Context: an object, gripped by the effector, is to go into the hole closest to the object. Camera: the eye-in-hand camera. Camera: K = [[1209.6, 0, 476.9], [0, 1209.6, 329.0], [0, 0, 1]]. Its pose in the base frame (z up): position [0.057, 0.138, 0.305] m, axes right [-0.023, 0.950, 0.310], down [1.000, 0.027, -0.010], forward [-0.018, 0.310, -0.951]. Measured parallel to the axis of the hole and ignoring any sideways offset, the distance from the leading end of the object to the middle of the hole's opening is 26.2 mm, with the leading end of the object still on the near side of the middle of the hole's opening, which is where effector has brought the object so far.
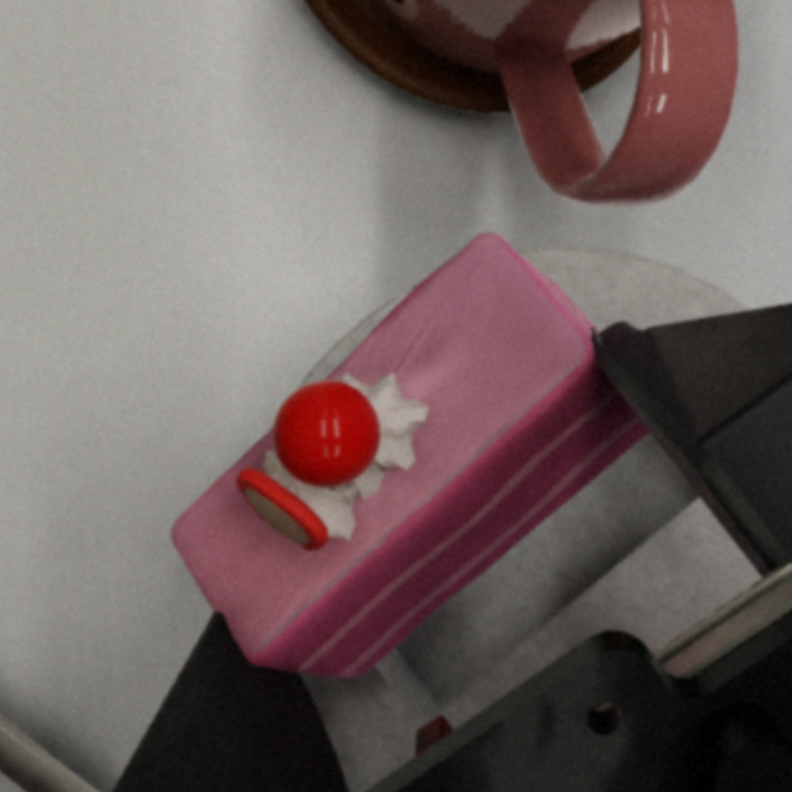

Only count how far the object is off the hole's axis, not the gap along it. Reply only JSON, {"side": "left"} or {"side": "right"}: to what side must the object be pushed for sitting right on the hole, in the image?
{"side": "right"}
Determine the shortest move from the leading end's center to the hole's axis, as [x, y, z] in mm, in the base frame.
[1.3, 1.9, 2.2]
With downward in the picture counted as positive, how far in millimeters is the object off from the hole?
-1.9 mm
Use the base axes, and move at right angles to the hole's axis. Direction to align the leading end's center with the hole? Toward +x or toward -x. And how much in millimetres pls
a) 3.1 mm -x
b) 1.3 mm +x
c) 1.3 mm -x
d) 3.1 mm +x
b
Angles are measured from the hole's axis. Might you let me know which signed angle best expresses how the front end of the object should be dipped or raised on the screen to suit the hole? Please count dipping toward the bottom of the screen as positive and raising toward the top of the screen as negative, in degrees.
+9°
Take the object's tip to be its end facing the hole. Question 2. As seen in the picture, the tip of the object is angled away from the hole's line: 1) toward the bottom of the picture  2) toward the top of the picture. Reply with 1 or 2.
2
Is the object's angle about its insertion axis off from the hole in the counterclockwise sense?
No.
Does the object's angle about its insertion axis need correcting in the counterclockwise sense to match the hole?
Yes.
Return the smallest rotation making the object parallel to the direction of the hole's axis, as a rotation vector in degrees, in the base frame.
[-2, -7, -7]
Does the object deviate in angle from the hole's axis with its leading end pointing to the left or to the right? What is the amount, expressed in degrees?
Right, 4°
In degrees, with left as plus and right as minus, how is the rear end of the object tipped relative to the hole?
+4°
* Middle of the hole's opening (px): (520,539)
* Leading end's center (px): (458,489)
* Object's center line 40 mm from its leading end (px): (338,448)
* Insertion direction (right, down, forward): [0.32, 0.40, 0.86]
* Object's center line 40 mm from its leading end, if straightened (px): (358,403)
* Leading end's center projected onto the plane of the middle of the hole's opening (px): (506,530)
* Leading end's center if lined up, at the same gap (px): (473,498)
